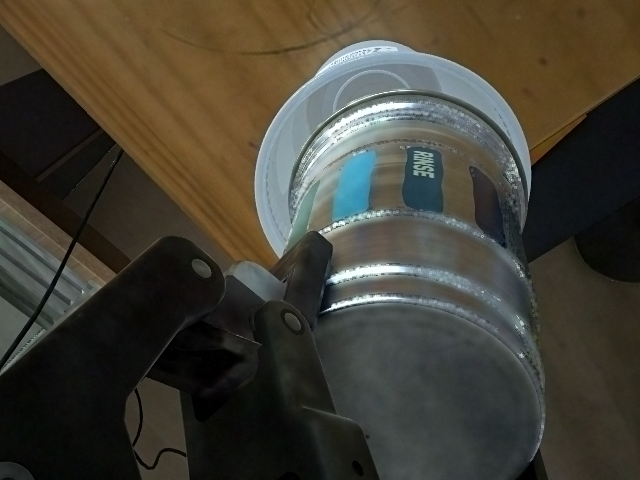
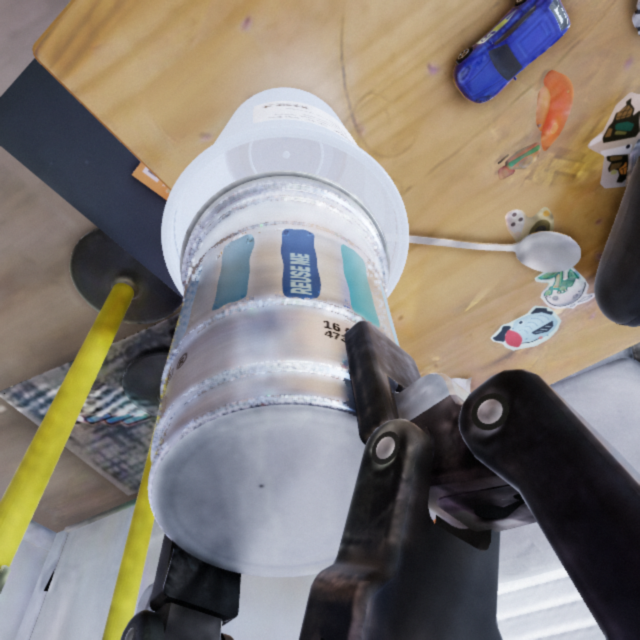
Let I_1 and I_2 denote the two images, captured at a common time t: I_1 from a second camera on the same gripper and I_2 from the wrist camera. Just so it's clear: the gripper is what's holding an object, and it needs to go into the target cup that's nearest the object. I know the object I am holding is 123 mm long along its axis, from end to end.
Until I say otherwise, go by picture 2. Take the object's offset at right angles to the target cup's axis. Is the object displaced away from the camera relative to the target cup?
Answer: Yes
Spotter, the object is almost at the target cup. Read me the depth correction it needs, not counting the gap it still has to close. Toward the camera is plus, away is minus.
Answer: +4 mm
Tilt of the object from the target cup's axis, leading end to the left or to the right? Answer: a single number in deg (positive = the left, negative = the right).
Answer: 0
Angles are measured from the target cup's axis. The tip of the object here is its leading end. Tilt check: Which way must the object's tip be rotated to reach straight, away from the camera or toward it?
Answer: The tip must be rotated 6° toward the camera.
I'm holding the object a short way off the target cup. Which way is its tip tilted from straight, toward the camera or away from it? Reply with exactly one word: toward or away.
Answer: away
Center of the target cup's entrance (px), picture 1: [391, 194]
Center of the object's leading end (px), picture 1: [404, 206]
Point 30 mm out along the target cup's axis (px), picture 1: [397, 224]
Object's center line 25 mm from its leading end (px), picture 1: [403, 233]
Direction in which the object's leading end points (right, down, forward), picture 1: [0.14, -0.45, 0.88]
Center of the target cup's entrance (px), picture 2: [287, 253]
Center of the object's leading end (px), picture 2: [286, 274]
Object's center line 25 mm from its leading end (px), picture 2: [286, 301]
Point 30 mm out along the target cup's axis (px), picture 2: [287, 289]
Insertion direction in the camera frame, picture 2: [-0.06, -0.62, 0.78]
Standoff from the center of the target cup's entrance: 12 mm
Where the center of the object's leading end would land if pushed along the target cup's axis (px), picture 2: [286, 261]
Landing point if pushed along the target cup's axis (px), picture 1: [401, 195]
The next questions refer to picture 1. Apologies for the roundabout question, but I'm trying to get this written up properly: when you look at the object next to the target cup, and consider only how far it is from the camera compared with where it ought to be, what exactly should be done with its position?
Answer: Move it closer to the camera
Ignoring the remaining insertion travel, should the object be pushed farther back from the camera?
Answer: No.
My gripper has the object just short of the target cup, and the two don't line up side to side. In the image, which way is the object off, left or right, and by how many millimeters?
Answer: Right, 4 mm
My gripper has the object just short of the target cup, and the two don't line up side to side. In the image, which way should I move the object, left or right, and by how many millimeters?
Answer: Left, 4 mm
